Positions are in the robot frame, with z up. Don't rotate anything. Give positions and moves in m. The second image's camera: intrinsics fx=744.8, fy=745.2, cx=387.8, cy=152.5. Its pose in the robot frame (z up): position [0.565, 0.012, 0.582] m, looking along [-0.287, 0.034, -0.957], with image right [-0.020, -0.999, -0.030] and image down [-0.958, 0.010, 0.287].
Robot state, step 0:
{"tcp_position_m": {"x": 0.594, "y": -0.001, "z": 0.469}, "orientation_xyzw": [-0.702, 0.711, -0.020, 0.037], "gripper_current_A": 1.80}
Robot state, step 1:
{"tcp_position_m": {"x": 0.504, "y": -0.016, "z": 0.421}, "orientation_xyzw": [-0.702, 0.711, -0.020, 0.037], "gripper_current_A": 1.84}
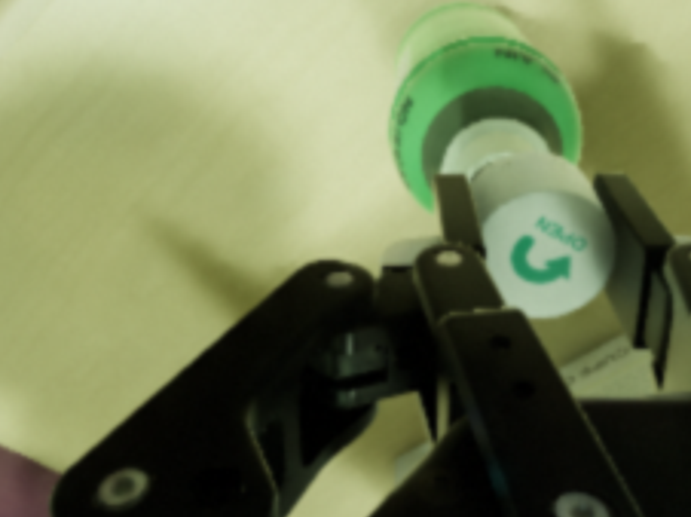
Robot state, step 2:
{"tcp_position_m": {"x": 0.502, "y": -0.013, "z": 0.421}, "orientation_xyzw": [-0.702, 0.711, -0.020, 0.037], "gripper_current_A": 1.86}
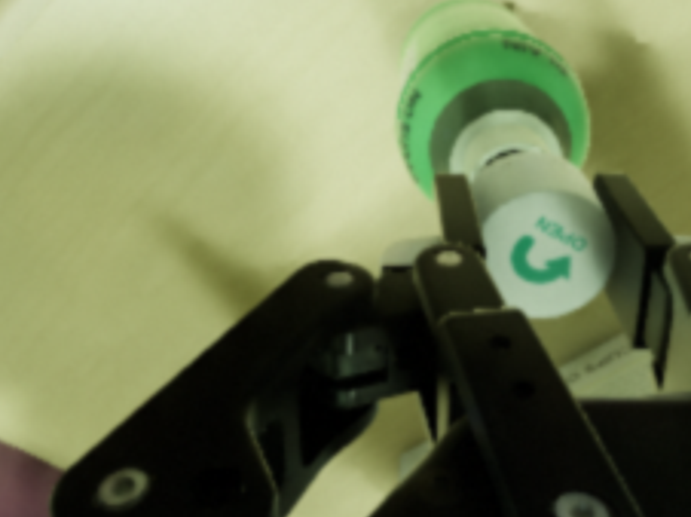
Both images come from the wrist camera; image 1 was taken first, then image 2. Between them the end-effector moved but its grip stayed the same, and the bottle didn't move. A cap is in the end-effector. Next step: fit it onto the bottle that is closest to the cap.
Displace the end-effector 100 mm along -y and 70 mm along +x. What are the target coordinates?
{"x": 0.572, "y": -0.113, "z": 0.421}
